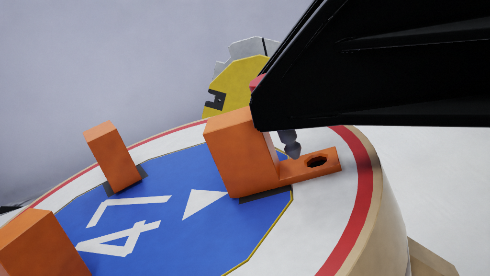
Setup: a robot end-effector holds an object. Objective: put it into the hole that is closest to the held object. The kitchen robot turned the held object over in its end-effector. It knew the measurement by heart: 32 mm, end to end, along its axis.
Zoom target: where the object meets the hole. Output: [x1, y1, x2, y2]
[240, 100, 350, 210]
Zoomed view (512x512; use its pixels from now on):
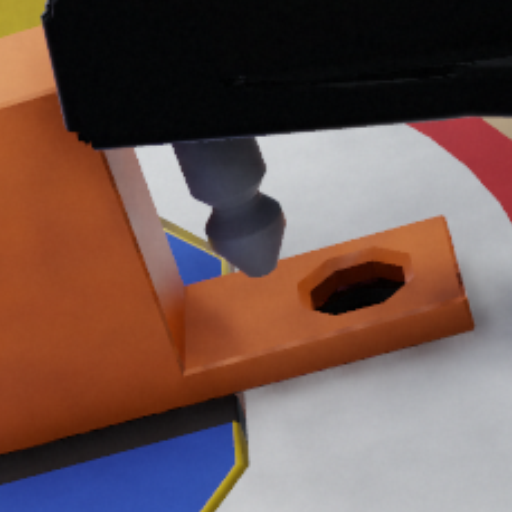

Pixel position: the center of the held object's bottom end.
(262, 271)

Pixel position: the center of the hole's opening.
(355, 281)

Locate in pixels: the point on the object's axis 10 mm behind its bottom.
(220, 159)

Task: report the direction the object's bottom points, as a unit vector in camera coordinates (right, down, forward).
[0.36, 0.85, 0.39]

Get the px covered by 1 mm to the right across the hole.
12.8

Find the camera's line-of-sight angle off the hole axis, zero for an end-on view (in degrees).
62 degrees

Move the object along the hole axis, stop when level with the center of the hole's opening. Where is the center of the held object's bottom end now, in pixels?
(284, 334)

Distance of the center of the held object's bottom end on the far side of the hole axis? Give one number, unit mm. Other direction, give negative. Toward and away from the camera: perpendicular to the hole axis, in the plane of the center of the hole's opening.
-4.7

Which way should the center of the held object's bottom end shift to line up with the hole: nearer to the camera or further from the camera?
Further

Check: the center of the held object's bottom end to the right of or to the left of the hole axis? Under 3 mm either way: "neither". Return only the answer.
Left

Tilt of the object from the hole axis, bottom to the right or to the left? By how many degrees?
Right, 1 degree
